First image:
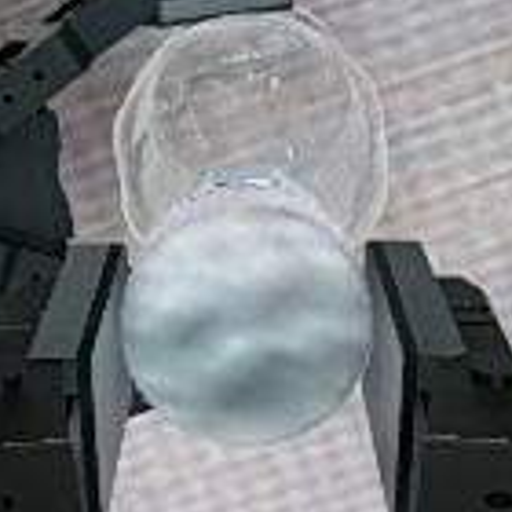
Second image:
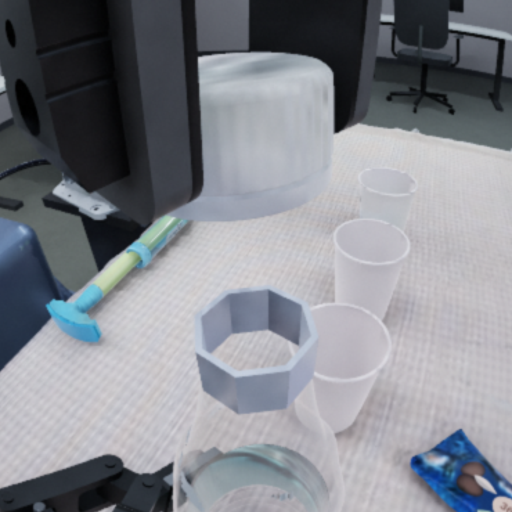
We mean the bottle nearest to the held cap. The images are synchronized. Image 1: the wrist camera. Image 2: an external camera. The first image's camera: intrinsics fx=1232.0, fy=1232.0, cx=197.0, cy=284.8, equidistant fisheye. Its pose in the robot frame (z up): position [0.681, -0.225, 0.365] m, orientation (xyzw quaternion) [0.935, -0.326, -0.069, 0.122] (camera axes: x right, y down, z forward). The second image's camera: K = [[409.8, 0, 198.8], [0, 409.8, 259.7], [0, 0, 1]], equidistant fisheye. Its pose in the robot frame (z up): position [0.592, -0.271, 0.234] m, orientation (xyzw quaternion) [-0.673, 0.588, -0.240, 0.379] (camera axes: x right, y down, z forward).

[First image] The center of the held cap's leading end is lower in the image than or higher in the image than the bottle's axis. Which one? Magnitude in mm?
3 mm higher
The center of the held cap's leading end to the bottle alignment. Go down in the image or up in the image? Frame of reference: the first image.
down
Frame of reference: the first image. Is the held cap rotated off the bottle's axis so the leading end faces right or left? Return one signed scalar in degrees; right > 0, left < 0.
-1
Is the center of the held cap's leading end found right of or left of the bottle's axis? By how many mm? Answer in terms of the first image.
0 mm
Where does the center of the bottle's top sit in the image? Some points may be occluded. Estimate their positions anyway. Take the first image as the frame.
(249, 255)
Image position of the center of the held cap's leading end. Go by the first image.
(246, 296)
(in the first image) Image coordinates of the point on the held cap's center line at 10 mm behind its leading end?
(246, 317)
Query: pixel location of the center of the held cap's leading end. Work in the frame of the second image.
(232, 171)
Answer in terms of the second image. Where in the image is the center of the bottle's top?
(254, 326)
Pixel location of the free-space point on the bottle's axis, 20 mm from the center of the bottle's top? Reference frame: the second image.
(249, 245)
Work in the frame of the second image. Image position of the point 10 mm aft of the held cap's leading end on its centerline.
(226, 111)
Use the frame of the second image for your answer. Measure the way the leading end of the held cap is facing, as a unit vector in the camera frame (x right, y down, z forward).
[0.12, 0.81, 0.58]
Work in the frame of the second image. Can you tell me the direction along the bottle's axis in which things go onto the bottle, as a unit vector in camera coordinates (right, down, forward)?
[0.12, 0.79, 0.60]
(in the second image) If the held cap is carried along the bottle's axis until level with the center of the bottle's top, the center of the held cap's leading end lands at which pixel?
(244, 319)
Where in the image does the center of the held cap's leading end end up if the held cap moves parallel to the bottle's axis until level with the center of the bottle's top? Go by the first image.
(248, 238)
